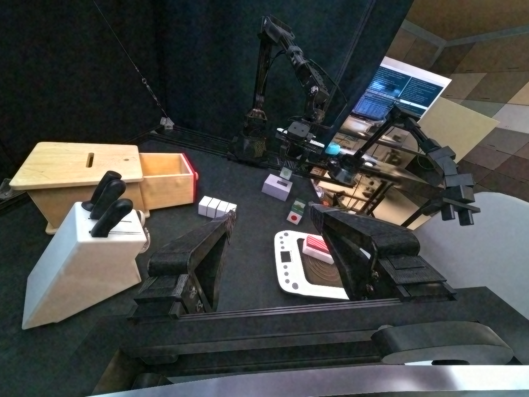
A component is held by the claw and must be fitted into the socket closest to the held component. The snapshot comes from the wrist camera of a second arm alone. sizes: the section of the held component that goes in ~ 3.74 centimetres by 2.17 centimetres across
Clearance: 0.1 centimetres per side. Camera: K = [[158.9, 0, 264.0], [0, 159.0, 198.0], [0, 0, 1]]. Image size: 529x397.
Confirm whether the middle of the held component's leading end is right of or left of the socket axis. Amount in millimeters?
Unclear from this view: somewhere between 9.0 mm left and 7.0 mm right. A closer look or another angle would help.
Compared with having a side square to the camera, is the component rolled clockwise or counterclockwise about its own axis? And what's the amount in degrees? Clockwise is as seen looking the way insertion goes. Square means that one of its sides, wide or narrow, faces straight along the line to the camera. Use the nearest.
Unclear from this view: somewhere between 42 degrees clockwise and 2 degrees counterclockwise. I'd look again from closer, or from another side.
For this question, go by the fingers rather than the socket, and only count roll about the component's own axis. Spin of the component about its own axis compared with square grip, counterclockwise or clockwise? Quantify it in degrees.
Unclear from this view: somewhere between 22 degrees clockwise and 23 degrees counterclockwise. A closer look or another angle would help.
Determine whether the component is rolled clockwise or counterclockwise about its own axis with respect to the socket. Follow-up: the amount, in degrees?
Can't tell exactly from this view: somewhere between 46 degrees clockwise and 2 degrees clockwise. A closer look or another angle would help.
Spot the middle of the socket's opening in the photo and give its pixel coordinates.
(282, 183)
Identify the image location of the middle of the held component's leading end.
(285, 177)
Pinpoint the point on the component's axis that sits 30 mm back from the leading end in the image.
(288, 169)
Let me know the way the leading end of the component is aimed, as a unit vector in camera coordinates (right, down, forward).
[-0.28, 0.79, 0.55]
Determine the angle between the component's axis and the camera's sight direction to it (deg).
66 degrees
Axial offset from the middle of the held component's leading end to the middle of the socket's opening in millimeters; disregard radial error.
Can't tell exactly at this size: probably 11 to 72 mm. A closer look would settle it.
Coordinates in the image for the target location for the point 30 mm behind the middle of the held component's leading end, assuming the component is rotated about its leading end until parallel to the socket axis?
(288, 170)
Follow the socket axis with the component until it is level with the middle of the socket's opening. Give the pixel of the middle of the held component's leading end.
(282, 184)
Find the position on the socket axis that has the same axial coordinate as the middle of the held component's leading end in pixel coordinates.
(284, 176)
